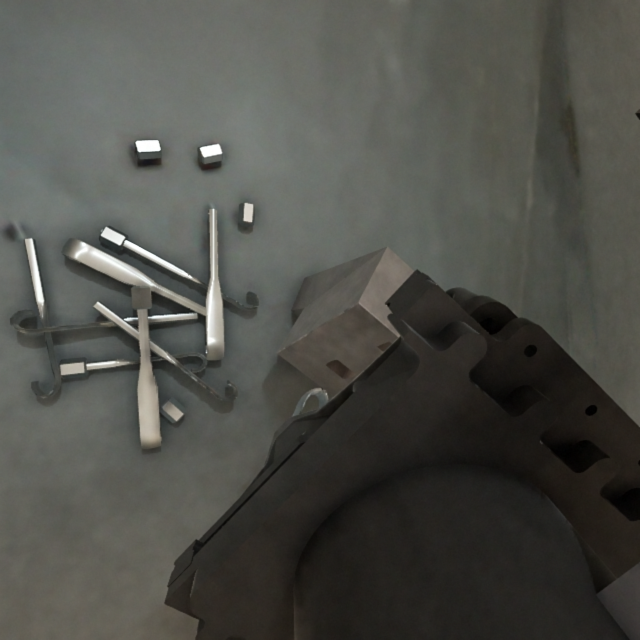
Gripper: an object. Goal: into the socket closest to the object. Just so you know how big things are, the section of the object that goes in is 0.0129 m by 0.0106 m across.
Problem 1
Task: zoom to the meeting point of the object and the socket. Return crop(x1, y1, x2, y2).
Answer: crop(280, 310, 380, 410)
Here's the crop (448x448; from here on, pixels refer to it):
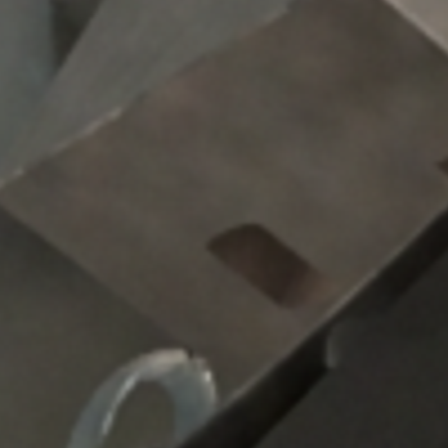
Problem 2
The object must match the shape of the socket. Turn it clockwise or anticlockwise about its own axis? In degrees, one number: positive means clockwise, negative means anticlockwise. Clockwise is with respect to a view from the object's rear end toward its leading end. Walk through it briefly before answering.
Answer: Across its leading end, its midline runs from [152, 345] to [206, 379]
Matched to the socket, that would run from [155, 344] to [204, 380]
So it's rolled about 9° anticlockwise
Answer: 9
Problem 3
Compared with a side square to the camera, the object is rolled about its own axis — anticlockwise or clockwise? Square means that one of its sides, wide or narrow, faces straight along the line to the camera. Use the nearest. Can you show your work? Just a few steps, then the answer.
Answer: Across its leading end, its midline runs from [152, 345] to [206, 379]
Square to the camera, that would run from [151, 347] to [208, 377]
So it's rolled about 12° clockwise
Answer: Clockwise
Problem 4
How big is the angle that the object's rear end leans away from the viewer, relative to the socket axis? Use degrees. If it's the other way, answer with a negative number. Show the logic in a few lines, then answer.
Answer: If it were straight, the object would be seen about 66° from end-on
It's seen about 69° from end-on
Its rear end leans 69 - 66 = 3° away from the viewer, so its leading end points toward the viewer
Answer: 3
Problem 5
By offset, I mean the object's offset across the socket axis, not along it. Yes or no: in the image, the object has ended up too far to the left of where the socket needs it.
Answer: Yes
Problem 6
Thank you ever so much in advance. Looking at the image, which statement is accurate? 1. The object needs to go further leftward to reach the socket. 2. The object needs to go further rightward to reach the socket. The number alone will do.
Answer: 2
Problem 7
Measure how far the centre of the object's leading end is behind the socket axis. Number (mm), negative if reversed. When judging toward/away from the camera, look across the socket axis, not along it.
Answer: -5.0
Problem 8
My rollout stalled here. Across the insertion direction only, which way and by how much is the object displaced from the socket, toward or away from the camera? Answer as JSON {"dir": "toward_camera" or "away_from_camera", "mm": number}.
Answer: {"dir": "toward_camera", "mm": 5.0}
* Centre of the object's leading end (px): [179, 362]
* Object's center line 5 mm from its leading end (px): [161, 399]
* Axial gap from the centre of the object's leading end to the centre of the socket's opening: 19.1 mm
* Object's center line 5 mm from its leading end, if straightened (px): [161, 398]
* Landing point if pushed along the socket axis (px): [246, 232]
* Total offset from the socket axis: 6.8 mm
